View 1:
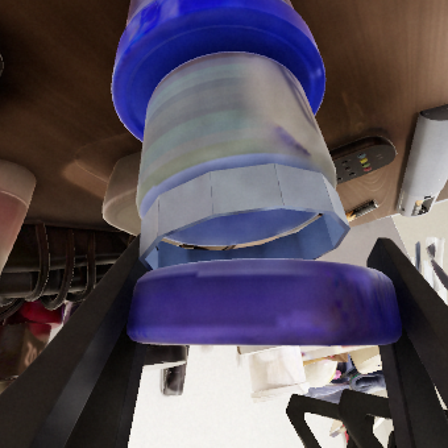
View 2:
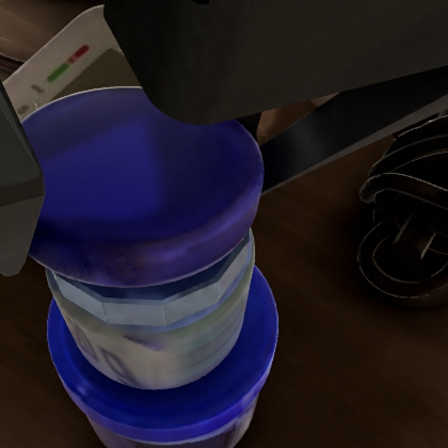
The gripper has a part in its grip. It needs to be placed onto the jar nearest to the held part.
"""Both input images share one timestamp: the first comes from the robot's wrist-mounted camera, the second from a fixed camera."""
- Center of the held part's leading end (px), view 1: (264, 276)
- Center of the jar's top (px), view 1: (247, 253)
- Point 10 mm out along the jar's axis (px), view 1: (253, 294)
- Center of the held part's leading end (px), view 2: (129, 201)
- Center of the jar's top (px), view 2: (143, 212)
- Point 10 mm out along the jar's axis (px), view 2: (140, 185)
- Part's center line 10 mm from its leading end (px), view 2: (129, 165)
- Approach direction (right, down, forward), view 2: [0.04, 0.46, 0.89]
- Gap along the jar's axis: 6 mm
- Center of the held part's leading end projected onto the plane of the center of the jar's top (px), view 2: (132, 218)
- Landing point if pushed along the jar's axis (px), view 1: (260, 251)
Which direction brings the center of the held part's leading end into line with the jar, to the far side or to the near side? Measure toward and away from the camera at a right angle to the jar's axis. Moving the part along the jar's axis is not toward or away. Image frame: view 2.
Far side
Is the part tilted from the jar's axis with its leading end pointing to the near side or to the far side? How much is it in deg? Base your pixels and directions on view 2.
10° to the near side
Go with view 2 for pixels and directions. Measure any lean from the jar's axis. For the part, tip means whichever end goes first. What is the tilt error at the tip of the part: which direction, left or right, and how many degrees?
Left, 7°
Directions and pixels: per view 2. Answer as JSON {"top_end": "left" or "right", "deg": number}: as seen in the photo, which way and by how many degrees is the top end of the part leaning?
{"top_end": "right", "deg": 7}
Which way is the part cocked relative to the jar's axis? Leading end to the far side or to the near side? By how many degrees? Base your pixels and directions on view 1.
7° to the near side
